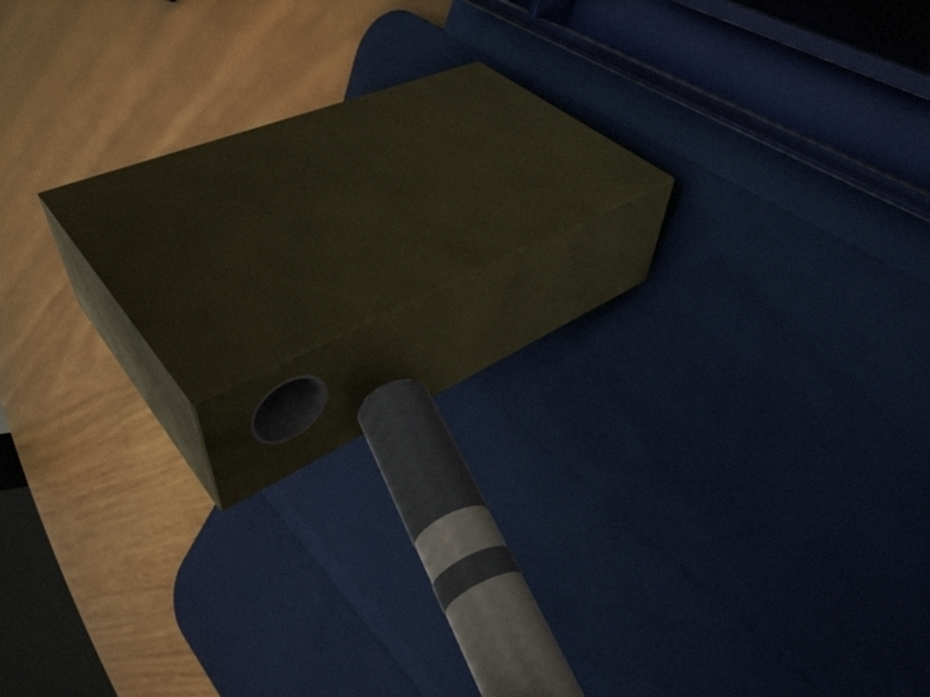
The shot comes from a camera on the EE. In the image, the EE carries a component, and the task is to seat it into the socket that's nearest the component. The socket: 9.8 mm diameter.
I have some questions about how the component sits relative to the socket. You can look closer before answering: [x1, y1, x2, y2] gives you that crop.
[190, 190, 680, 680]
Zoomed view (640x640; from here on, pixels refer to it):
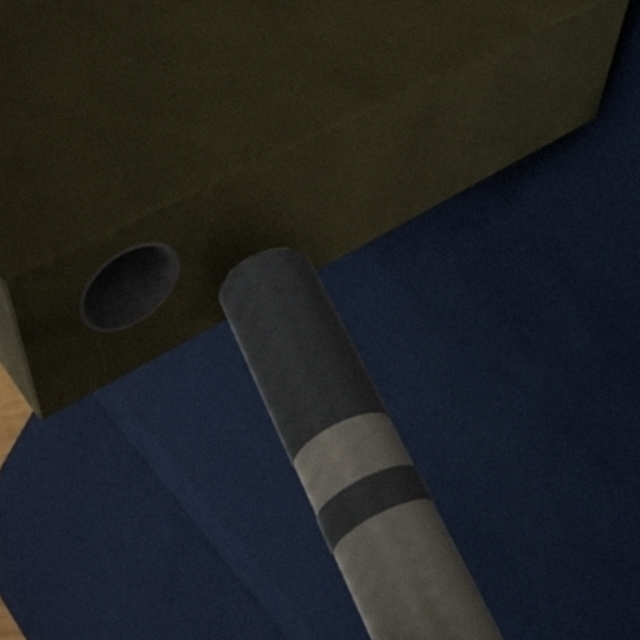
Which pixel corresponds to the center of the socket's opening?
[131, 287]
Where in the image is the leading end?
[262, 275]
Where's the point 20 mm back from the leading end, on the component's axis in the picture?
[352, 462]
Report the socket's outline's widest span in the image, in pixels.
106
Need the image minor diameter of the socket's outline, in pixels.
63
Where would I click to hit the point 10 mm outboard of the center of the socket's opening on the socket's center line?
[188, 356]
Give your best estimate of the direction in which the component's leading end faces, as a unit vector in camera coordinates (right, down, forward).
[-0.42, -0.74, 0.53]
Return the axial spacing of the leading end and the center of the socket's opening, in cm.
0.80
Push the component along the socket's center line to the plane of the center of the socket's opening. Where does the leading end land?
[214, 225]
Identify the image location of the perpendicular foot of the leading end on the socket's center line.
[176, 342]
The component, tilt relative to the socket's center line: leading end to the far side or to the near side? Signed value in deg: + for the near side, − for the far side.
2
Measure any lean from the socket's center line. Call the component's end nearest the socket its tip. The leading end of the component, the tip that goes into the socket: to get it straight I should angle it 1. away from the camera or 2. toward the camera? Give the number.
1
